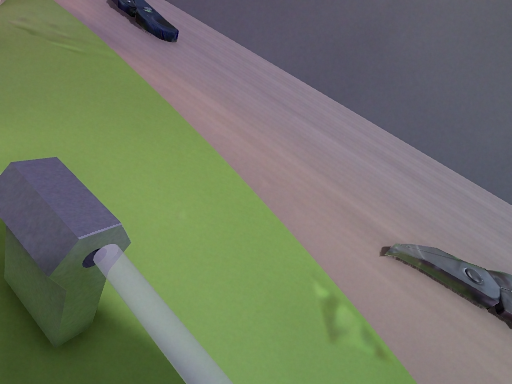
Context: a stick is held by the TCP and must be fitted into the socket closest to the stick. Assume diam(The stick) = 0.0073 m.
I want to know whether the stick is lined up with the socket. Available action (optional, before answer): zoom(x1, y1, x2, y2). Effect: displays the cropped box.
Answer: zoom(40, 140, 220, 320)
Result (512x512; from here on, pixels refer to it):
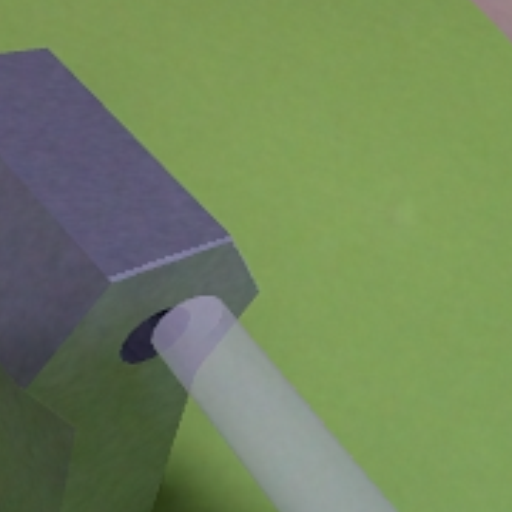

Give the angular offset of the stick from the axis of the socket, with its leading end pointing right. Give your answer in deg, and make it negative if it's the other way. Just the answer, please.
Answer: 2.8

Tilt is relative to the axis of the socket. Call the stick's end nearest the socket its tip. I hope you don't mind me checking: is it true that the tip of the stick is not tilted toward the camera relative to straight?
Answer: Yes

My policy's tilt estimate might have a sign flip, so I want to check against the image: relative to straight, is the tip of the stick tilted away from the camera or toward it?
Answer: The tip is tilted away from the camera.

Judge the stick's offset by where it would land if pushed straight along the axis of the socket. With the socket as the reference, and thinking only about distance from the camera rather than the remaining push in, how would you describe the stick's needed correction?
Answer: Further from the camera

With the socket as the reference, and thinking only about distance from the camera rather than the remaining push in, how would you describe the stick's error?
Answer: Closer to the camera than the target
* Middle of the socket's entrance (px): (156, 335)
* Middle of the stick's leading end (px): (188, 324)
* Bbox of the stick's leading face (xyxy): [151, 295, 223, 352]
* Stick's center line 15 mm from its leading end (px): (269, 426)
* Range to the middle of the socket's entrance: 10.9 cm
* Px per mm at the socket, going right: 10.4
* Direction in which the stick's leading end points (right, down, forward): [-0.72, -0.56, 0.42]
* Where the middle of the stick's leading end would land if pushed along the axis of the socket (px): (155, 287)
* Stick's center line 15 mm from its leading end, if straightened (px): (281, 426)
